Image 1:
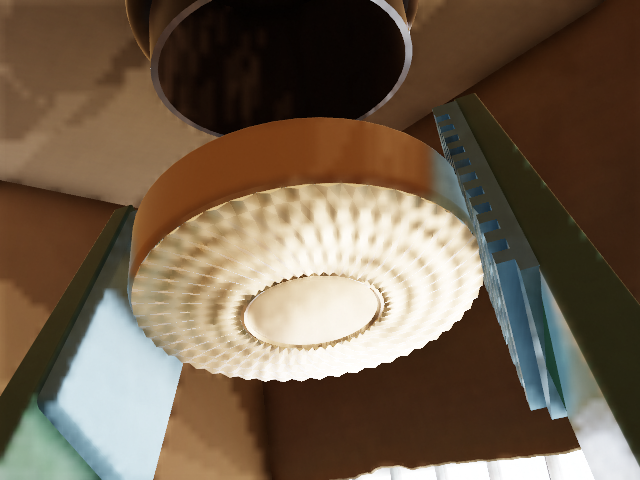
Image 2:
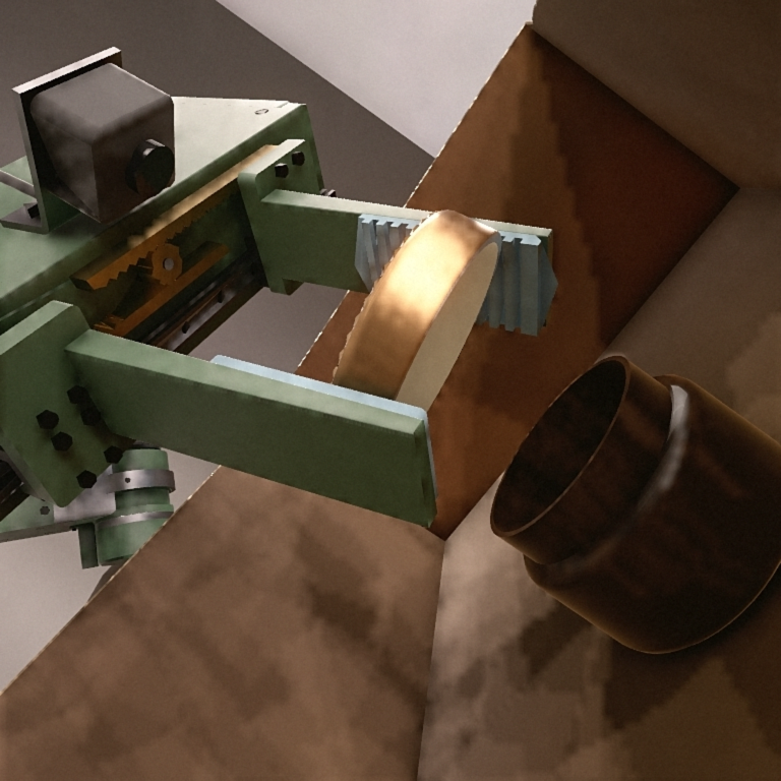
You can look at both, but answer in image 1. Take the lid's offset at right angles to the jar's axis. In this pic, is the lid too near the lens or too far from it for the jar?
Too far
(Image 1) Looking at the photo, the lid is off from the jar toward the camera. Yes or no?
No
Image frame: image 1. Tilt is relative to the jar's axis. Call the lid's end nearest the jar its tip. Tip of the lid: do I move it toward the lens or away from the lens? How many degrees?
Toward the lens, 16°
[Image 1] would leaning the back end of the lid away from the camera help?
yes
